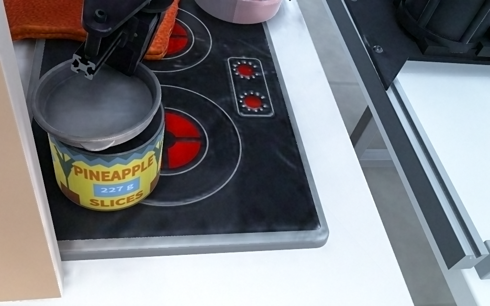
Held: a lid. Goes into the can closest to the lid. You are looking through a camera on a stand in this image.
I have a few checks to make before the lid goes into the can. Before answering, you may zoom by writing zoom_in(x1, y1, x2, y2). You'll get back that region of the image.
zoom_in(0, 0, 270, 270)
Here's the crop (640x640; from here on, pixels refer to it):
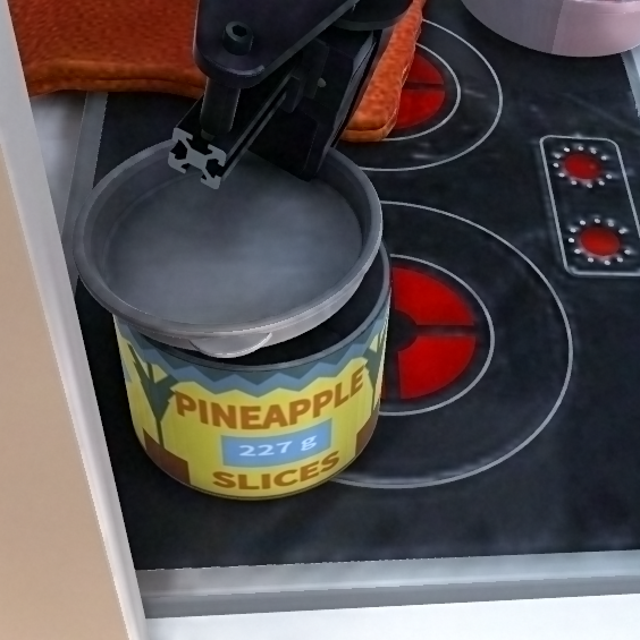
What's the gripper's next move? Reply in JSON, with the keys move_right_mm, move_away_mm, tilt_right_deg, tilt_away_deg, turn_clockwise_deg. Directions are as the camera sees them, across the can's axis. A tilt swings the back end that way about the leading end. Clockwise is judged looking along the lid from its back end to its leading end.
{"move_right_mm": 3.5, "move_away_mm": 3.2, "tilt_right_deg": 7, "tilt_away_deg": -2, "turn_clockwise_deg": 0}
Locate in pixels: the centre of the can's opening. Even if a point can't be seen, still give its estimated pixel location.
(254, 265)
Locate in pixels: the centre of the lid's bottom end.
(237, 253)
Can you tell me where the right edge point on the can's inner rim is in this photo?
(384, 263)
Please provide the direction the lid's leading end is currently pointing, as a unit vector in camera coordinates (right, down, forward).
[-0.08, 0.64, 0.77]
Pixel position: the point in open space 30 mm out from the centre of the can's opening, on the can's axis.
(250, 166)
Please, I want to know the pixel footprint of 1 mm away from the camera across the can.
3.2
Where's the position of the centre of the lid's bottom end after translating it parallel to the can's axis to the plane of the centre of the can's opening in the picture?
(238, 275)
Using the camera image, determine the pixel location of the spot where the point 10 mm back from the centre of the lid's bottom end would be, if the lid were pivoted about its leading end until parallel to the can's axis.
(236, 221)
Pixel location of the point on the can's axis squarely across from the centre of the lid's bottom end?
(253, 243)
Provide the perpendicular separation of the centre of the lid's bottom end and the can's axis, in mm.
5
